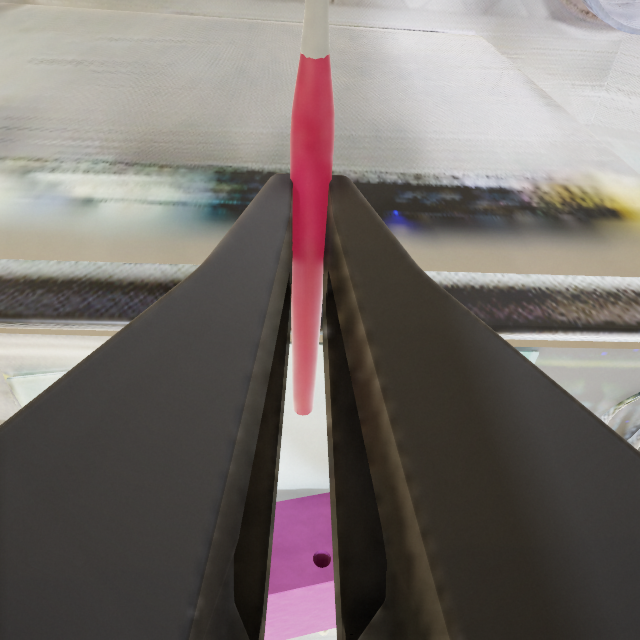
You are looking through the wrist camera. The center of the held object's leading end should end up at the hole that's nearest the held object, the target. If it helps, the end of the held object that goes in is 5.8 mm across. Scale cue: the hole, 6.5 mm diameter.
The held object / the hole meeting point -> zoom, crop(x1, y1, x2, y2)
crop(120, 260, 500, 640)
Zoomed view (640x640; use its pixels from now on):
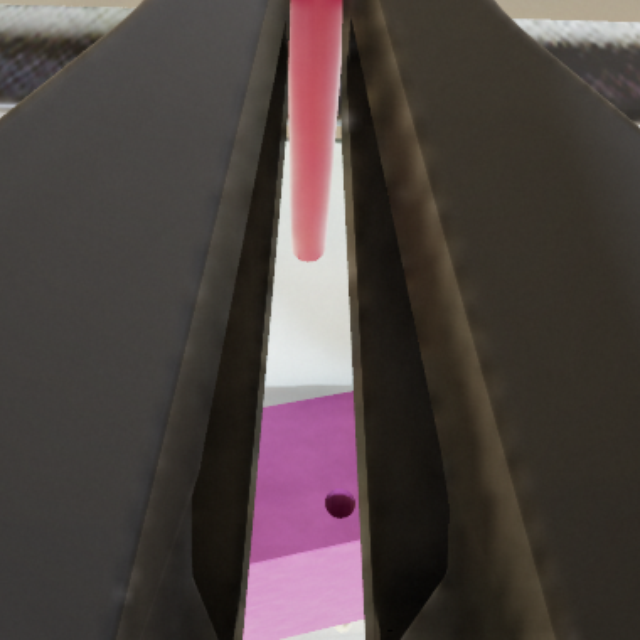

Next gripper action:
Tilt the held object's tail end 16.9° away from the camera, pivoting on its leading end. Move the held object 10 mm right and 1 mm toward the camera. Then push it straight in.

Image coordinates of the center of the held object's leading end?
(308, 248)

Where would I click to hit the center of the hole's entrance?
(340, 503)

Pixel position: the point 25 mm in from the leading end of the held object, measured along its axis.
(311, 169)

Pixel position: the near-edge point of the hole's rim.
(339, 518)

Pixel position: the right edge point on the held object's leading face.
(325, 250)

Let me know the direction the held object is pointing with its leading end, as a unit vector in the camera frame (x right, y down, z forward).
[-0.04, 0.56, 0.83]

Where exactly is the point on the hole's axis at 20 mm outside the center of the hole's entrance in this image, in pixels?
(346, 452)

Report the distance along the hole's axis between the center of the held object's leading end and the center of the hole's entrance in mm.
76 mm

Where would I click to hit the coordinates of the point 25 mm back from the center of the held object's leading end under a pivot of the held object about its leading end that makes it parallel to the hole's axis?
(315, 128)

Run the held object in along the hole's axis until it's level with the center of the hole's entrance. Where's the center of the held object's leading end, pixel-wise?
(293, 492)
